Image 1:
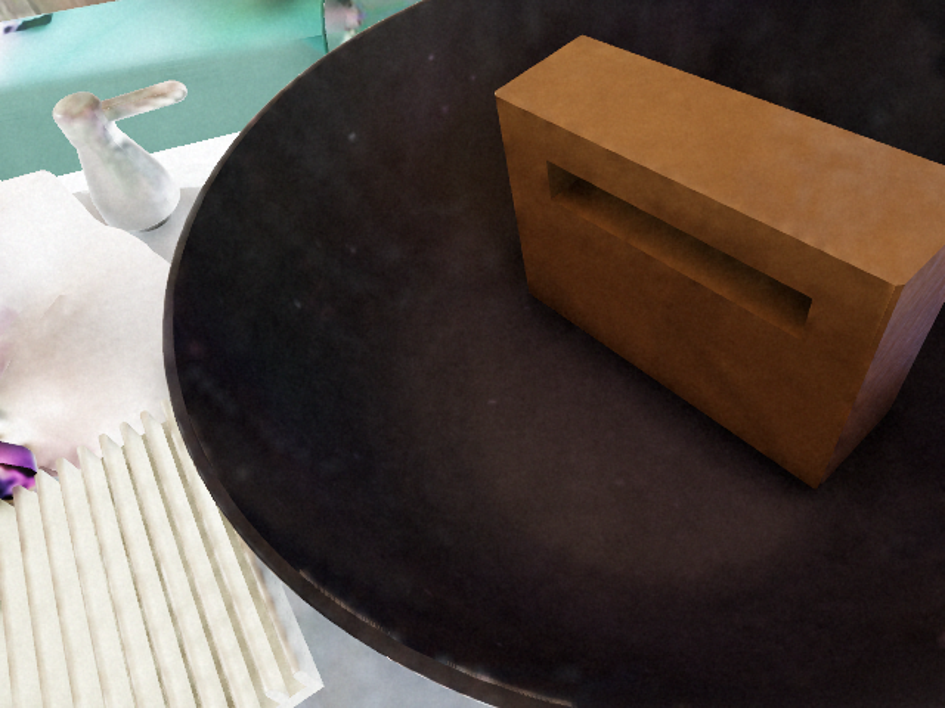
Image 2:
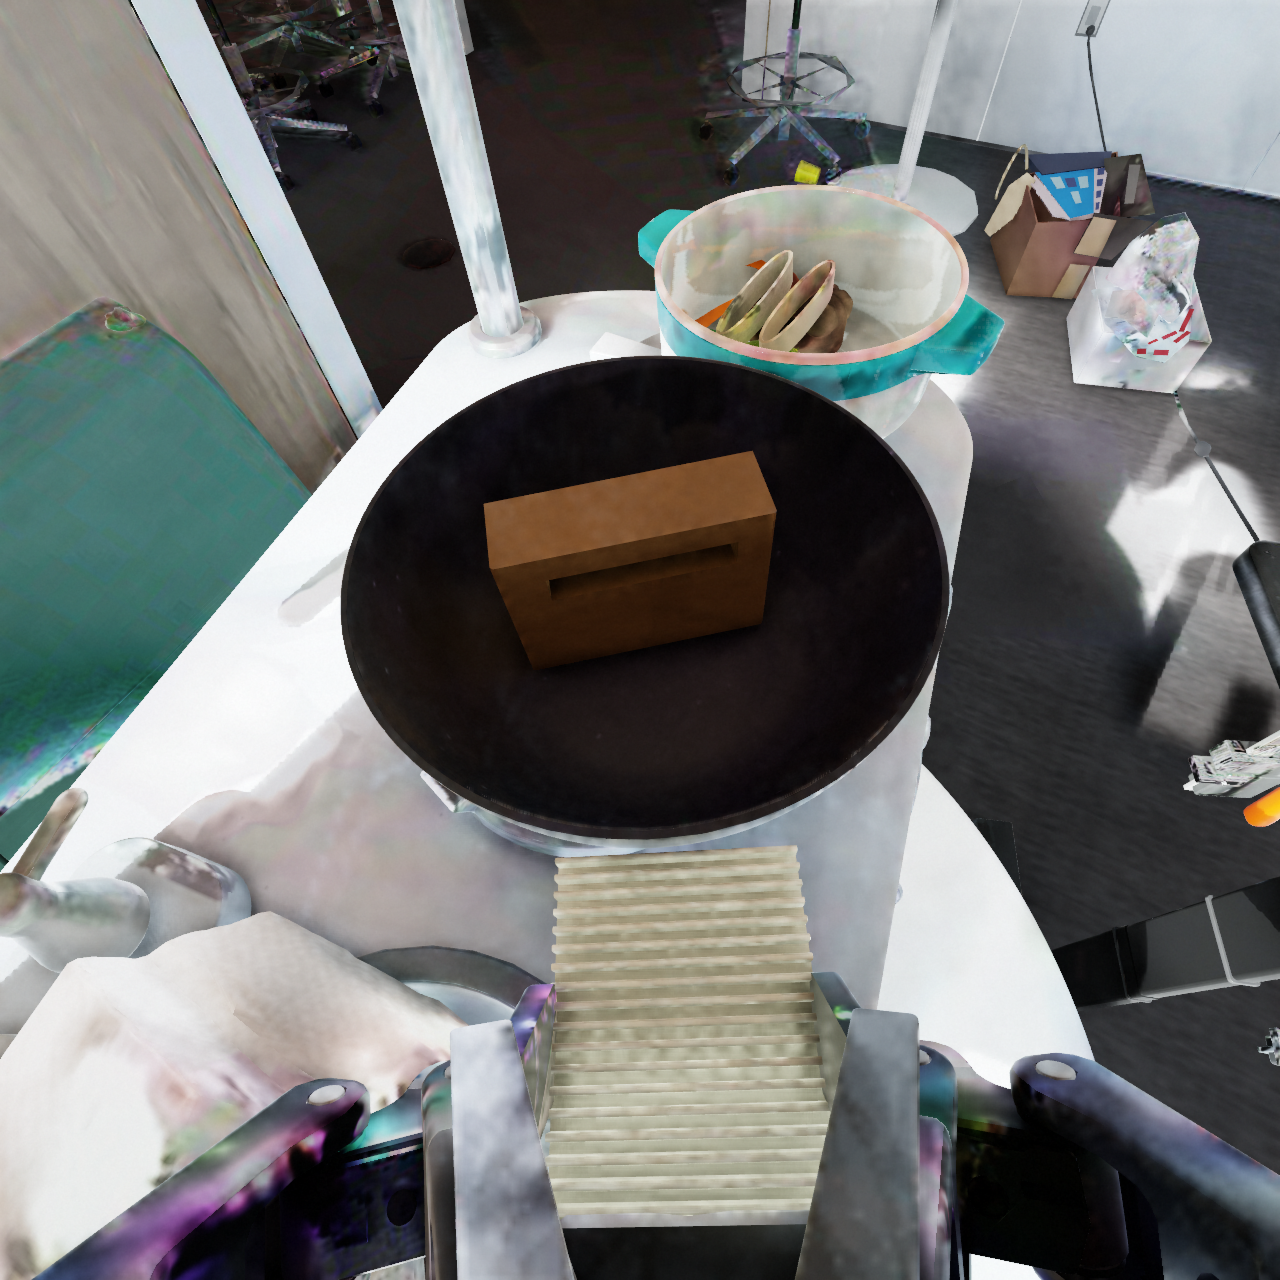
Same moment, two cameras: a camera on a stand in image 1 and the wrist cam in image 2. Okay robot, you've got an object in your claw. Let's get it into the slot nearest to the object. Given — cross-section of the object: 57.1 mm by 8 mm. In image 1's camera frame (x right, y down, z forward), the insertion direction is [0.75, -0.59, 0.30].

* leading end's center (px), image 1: (245, 515)
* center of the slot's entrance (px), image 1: (660, 241)
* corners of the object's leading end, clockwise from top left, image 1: (185, 385), (207, 410), (324, 686), (301, 669)
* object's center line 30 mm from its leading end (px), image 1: (61, 628)
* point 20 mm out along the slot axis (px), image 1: (585, 302)
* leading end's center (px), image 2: (675, 855)
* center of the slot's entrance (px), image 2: (643, 571)
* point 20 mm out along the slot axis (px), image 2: (656, 624)
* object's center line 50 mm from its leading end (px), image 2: (688, 1106)
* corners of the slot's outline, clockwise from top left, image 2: (545, 580), (738, 541), (737, 563), (552, 600)
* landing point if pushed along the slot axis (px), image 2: (614, 576)
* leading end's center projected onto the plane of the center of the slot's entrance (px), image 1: (623, 218)
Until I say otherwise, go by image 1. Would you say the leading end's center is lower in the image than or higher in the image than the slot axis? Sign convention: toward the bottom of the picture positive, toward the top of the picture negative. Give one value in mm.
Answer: -7.7
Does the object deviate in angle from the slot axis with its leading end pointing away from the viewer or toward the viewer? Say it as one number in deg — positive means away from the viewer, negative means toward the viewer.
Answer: -6
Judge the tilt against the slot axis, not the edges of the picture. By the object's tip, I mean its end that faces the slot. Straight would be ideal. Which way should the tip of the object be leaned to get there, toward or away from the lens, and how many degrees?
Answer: Away from the lens, 6°
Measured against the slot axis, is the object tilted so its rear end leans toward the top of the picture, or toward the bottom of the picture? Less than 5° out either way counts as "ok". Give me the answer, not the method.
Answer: up
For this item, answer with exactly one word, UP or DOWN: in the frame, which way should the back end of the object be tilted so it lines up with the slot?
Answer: DOWN
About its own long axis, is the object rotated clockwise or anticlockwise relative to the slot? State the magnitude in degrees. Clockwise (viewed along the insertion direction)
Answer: anticlockwise, 1°
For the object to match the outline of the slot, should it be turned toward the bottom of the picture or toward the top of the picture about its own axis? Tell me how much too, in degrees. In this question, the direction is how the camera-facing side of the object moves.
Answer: down, 1°
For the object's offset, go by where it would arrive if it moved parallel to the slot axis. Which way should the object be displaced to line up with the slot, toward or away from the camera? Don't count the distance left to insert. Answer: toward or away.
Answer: toward
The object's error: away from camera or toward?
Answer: Away from the camera.
